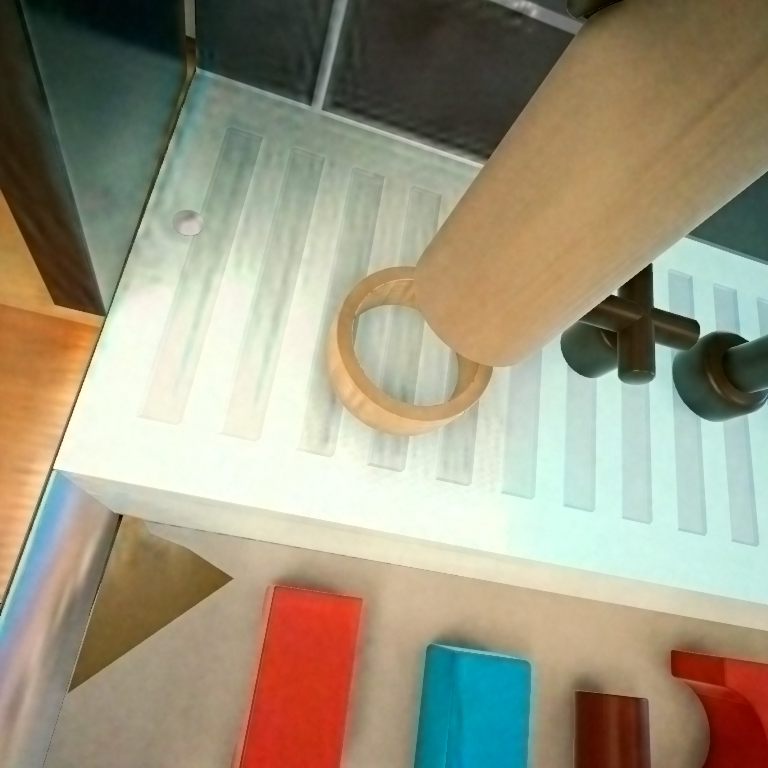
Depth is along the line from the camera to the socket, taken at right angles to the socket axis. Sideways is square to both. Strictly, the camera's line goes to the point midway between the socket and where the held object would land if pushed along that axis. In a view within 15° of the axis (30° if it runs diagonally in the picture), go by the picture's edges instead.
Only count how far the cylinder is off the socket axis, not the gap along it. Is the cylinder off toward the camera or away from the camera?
toward the camera
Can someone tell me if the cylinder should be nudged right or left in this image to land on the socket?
It should be nudged left.
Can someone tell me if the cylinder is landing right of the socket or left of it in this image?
It's landing right of it.
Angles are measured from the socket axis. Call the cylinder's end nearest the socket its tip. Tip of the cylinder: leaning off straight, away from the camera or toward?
Toward
